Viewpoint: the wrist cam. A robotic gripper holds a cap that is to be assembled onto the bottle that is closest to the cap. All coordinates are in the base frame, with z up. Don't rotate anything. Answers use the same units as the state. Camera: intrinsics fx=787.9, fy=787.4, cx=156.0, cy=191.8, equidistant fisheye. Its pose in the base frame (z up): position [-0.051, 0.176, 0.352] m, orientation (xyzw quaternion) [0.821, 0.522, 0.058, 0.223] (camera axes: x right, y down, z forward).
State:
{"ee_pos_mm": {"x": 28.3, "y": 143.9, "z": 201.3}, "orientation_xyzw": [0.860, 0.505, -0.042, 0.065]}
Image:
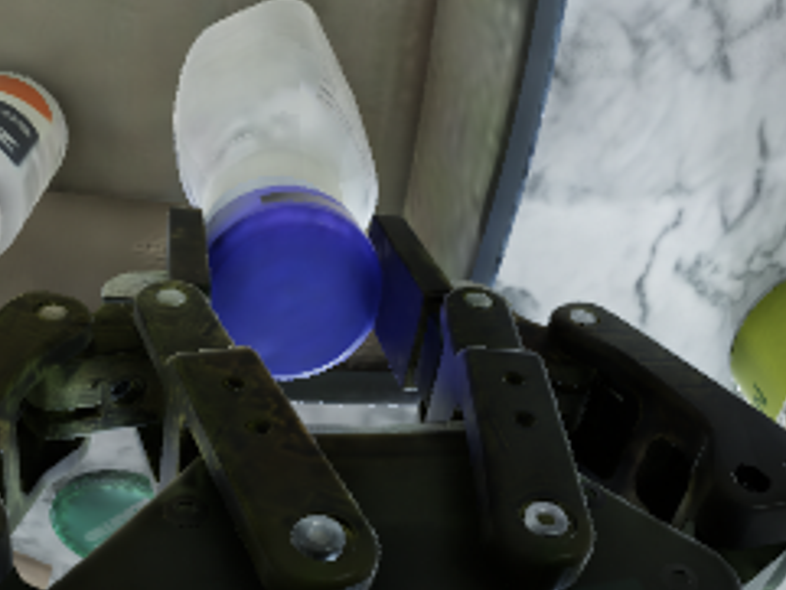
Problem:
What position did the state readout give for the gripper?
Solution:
{"x": 28.3, "y": 143.9, "z": 201.3}
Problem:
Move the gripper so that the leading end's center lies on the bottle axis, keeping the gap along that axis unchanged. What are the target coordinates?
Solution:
{"x": 30.6, "y": 141.8, "z": 201.3}
